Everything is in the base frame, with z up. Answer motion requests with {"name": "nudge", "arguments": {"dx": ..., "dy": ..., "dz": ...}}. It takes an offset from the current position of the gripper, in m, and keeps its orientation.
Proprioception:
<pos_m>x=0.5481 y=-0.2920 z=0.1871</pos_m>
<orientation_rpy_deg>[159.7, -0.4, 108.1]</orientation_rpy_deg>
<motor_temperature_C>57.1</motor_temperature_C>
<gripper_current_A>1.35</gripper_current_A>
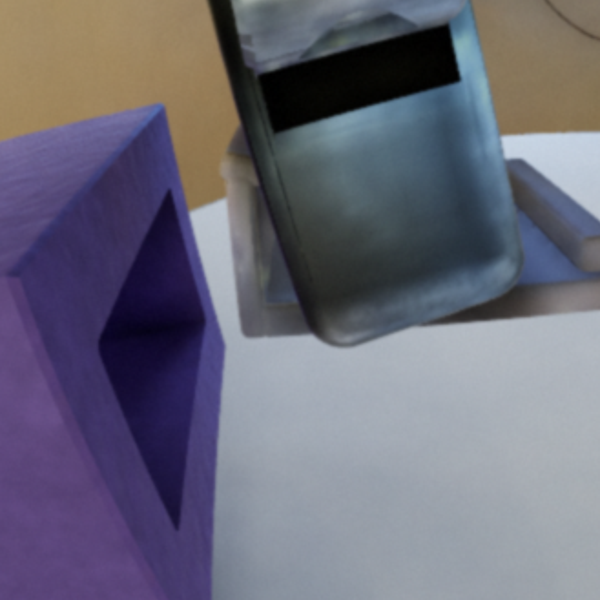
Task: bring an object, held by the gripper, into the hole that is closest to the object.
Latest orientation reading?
[159.7, -0.4, 108.1]
